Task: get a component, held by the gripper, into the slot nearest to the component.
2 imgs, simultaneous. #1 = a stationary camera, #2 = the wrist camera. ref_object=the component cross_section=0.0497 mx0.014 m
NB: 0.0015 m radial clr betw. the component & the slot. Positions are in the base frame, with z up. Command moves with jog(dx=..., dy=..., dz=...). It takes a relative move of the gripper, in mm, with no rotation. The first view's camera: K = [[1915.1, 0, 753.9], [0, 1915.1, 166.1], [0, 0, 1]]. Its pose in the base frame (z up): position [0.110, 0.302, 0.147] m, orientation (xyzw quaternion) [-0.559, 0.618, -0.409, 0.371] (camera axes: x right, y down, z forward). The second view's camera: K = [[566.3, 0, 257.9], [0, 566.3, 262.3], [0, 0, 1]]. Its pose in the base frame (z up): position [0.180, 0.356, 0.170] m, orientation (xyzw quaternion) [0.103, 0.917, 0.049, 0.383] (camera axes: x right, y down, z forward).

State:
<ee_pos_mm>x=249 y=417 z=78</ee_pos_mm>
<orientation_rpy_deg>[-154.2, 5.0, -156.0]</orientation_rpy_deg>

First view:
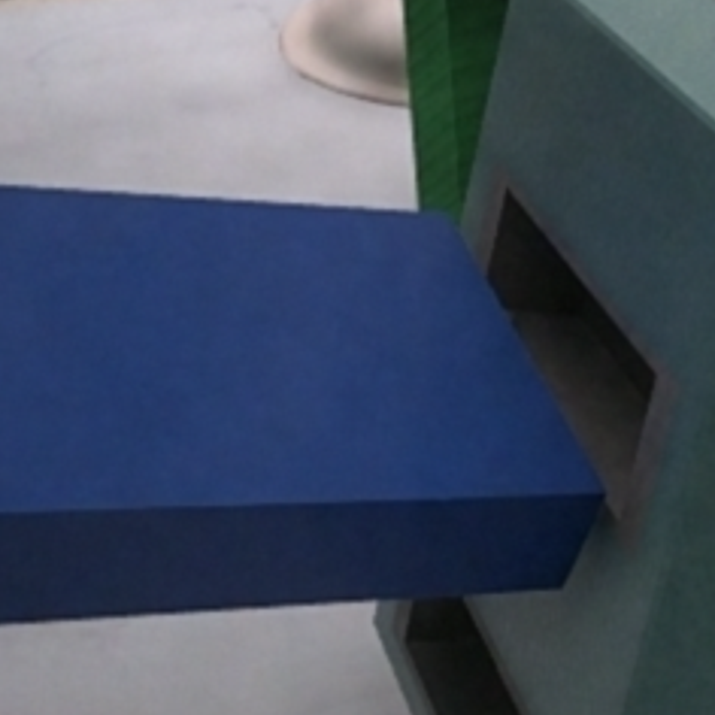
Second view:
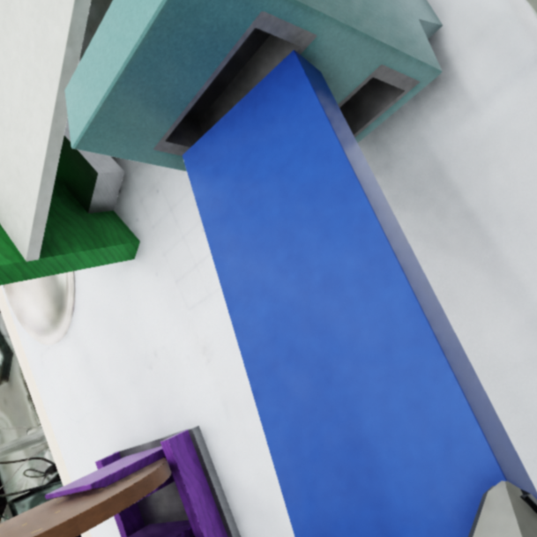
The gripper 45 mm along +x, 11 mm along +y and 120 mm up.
jog(dx=45, dy=11, dz=120)
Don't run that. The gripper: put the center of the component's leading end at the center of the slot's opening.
jog(dx=3, dy=-6, dz=5)
